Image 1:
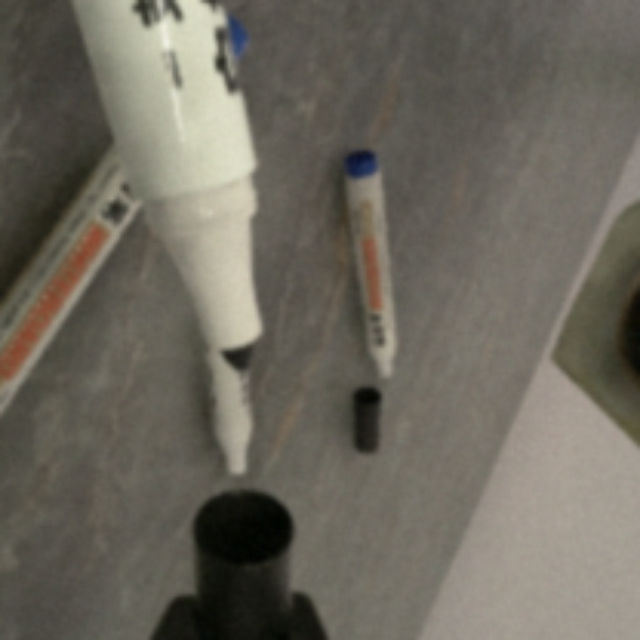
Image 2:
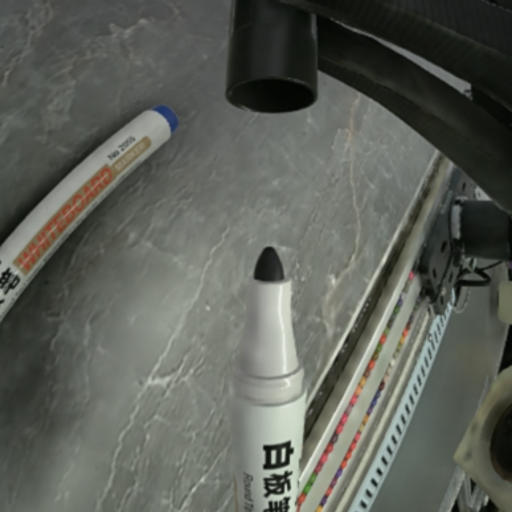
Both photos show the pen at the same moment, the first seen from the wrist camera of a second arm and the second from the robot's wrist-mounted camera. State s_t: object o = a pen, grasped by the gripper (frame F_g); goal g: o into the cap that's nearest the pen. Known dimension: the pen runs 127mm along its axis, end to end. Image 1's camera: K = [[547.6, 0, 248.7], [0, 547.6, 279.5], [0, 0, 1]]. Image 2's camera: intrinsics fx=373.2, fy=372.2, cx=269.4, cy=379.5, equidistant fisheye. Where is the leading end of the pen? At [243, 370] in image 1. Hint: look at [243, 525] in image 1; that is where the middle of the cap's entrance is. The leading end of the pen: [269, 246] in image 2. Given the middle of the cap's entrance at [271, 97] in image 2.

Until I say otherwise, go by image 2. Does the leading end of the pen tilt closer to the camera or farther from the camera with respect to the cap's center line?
Closer
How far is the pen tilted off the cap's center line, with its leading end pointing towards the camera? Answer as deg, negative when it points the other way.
12
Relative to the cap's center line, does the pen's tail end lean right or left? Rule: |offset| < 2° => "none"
none
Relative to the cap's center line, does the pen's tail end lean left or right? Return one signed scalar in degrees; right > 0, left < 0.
0
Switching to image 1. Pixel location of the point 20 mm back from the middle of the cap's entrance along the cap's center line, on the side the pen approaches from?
[242, 400]
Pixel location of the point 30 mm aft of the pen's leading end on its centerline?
[179, 121]
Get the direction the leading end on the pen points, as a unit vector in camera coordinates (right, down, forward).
[0.21, 0.91, 0.36]
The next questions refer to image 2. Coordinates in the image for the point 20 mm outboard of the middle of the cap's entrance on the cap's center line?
[269, 218]
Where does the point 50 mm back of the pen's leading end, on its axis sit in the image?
[266, 489]
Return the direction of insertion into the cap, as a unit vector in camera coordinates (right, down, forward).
[0.02, -0.95, -0.31]
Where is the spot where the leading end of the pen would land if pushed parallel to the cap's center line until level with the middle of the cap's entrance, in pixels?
[271, 97]
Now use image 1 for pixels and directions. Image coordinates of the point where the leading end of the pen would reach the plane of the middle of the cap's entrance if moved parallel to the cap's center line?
[243, 525]
